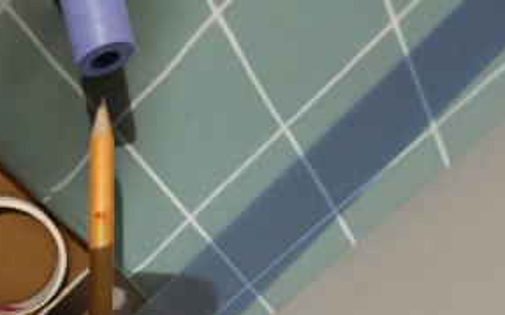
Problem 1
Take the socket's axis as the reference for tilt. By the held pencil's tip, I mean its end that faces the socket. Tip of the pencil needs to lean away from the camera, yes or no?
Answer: No
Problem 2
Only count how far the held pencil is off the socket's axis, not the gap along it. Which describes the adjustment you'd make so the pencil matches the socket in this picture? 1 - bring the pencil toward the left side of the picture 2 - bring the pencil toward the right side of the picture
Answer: 2
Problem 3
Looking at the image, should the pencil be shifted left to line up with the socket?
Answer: No
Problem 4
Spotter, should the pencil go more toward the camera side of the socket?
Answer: Yes
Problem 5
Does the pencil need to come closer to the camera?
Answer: Yes.
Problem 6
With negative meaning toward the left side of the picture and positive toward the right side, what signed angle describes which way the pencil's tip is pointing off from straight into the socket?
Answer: +13°
